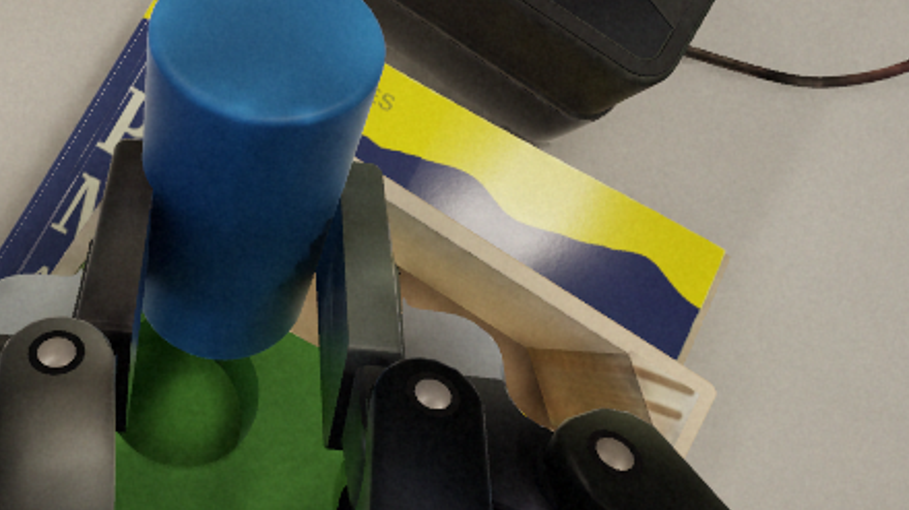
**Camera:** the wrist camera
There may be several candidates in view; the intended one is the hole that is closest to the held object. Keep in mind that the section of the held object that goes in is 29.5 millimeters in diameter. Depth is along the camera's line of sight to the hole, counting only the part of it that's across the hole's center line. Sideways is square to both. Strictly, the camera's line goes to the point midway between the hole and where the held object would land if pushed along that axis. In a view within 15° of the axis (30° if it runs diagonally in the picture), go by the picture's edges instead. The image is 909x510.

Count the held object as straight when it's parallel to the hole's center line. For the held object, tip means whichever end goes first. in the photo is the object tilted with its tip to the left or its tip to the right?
right
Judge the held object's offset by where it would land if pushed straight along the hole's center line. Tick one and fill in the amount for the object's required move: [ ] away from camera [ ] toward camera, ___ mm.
Toward camera, 7.7 mm
